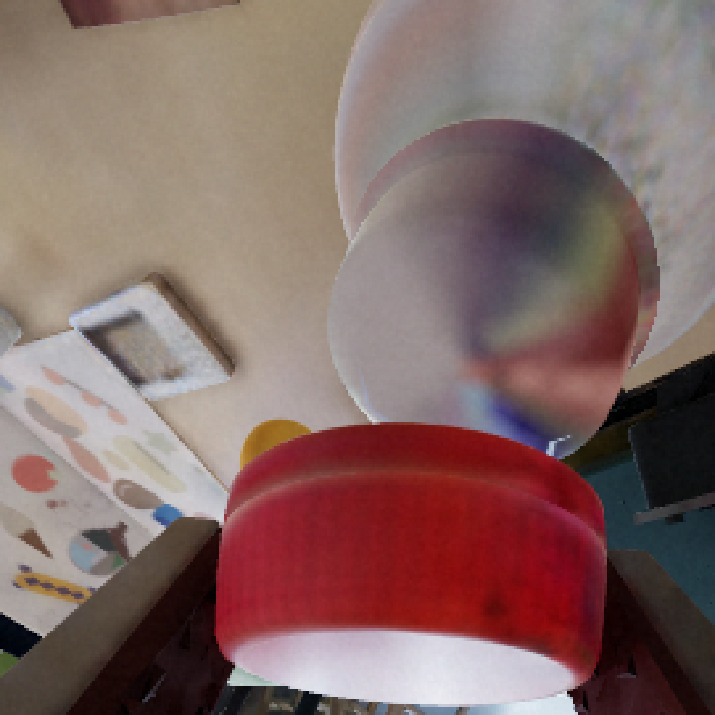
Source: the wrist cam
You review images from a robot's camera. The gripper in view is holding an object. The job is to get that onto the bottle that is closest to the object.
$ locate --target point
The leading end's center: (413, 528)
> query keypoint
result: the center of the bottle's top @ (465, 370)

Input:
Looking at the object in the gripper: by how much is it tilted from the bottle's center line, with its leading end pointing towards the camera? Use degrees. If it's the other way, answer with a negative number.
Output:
+6
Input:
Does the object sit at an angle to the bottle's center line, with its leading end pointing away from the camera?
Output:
No
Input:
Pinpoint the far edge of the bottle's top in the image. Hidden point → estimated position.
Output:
(429, 460)
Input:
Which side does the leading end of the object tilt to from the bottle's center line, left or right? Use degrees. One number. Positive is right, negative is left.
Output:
-17
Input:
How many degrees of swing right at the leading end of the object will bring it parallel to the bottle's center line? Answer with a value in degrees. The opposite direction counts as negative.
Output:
+17
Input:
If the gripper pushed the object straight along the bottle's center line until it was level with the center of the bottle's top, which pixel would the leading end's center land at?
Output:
(464, 402)
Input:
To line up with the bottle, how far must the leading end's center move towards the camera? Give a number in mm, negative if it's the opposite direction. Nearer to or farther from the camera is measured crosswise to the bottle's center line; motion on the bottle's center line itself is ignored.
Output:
+4.8
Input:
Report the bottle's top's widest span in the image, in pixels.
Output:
306 px
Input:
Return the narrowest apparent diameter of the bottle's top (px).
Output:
246 px
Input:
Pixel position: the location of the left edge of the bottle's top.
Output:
(325, 310)
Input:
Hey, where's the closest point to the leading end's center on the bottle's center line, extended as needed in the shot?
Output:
(410, 500)
